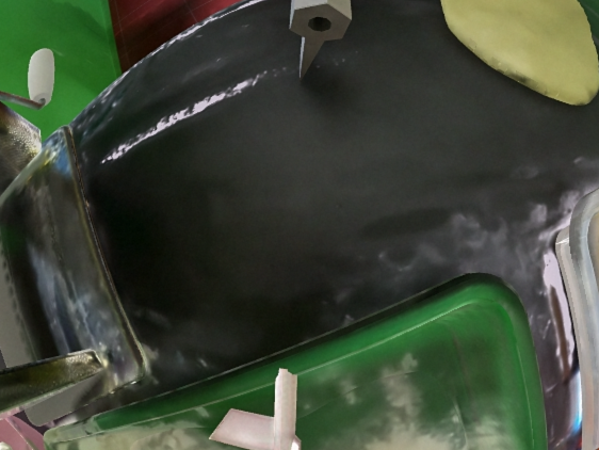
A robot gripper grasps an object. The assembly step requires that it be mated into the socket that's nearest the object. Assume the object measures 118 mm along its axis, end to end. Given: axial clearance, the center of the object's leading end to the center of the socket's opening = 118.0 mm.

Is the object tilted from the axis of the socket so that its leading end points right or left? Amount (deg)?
0°
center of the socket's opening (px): (319, 24)
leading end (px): (286, 366)
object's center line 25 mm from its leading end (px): (282, 438)
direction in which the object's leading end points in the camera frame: [0.05, -1.00, -0.09]
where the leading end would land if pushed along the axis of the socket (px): (303, 23)
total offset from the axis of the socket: 0.0059 m
